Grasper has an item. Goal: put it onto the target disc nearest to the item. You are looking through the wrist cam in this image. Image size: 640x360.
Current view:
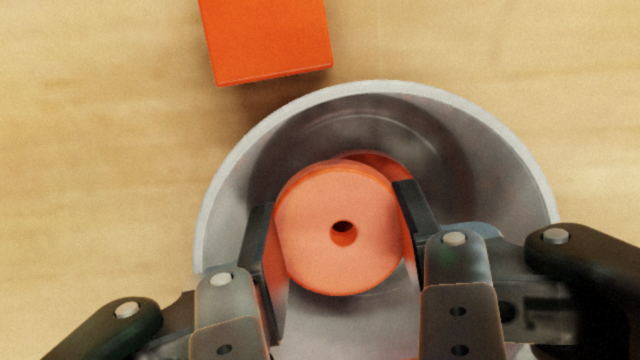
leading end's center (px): [338, 221]
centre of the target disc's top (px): [363, 213]
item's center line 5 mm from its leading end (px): [338, 227]
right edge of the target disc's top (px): [423, 201]
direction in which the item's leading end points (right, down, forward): [0.00, -0.29, 0.96]
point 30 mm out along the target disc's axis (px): [373, 247]
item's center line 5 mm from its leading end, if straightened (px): [338, 226]
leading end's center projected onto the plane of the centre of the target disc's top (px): [336, 207]

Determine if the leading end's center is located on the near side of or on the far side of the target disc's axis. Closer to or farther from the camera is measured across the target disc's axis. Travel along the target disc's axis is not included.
near side

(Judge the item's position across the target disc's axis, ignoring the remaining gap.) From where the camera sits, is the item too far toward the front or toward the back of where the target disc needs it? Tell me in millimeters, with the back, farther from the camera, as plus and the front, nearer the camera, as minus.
-3.6 mm

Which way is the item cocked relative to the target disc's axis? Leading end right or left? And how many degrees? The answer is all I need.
right, 1.0 deg
